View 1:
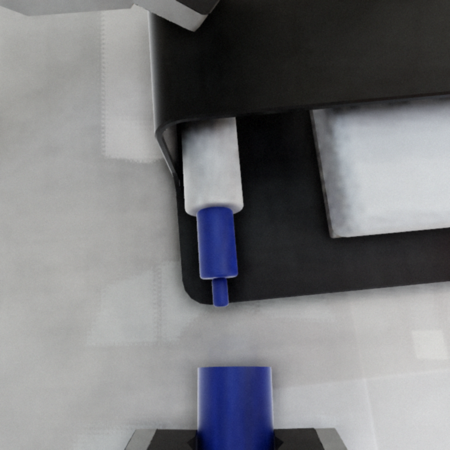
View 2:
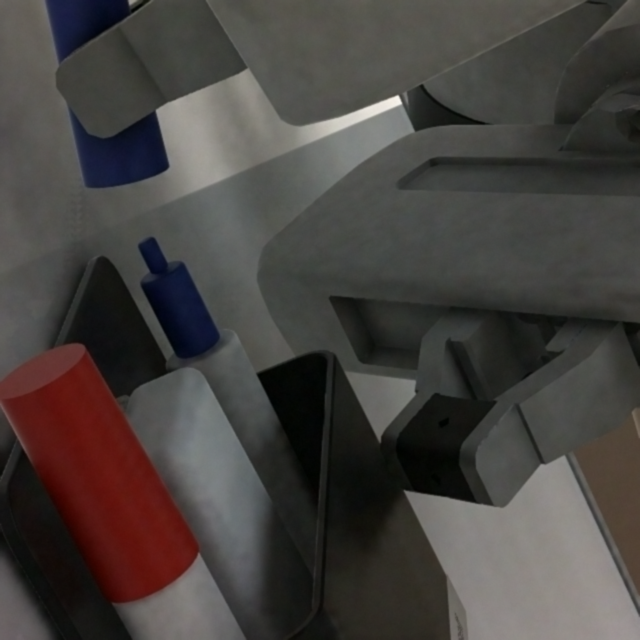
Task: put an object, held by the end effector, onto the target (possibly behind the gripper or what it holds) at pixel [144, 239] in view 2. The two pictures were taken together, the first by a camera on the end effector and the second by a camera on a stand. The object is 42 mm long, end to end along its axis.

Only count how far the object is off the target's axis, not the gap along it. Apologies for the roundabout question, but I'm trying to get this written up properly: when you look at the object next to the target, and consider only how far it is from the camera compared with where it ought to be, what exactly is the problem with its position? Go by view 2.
It's too close to the camera

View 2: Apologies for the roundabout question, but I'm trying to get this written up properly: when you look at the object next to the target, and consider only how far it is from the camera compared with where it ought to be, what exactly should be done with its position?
Move it farther from the camera

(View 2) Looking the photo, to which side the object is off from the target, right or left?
Right

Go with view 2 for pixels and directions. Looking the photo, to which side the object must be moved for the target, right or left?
Left

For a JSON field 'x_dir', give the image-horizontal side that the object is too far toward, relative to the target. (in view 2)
right

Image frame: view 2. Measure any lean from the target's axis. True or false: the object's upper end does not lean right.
false

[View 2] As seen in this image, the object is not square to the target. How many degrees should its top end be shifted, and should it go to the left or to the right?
14.5 degrees, to the left
